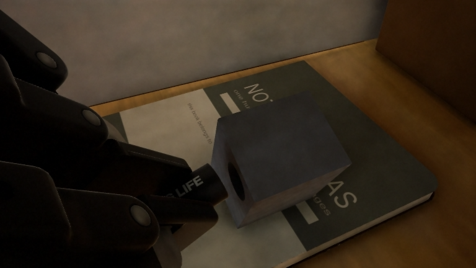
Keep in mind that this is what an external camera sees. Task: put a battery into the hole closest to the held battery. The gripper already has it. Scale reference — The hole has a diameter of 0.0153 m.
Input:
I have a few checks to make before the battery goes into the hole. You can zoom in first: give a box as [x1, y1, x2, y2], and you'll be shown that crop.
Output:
[150, 110, 260, 220]
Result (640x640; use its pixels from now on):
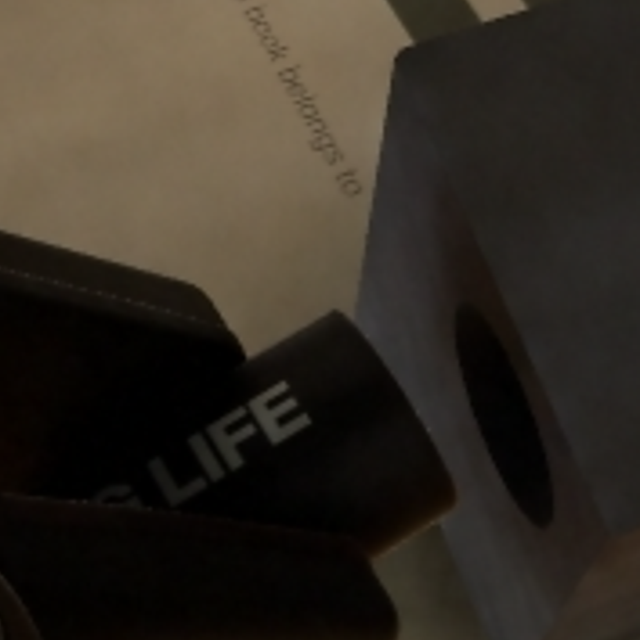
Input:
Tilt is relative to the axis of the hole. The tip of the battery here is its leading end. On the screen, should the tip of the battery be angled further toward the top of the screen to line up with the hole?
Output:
No
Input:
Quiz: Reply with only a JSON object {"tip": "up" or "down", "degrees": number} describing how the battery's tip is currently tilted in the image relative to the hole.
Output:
{"tip": "up", "degrees": 12}
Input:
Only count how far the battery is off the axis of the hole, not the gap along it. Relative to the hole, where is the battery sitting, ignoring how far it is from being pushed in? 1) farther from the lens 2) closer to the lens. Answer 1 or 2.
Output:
2
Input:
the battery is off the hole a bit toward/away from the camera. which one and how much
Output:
toward, 5.5 mm
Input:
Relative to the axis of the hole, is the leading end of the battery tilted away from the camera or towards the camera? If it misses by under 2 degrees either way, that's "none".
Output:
towards
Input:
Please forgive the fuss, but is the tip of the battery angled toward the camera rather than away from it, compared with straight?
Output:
Yes
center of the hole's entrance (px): (501, 415)
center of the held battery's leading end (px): (400, 403)
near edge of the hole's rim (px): (530, 406)
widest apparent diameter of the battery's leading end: 235 px
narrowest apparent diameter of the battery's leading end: 21 px
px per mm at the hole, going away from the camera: 3.7
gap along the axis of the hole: 7.0 mm
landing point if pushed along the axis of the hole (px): (505, 365)
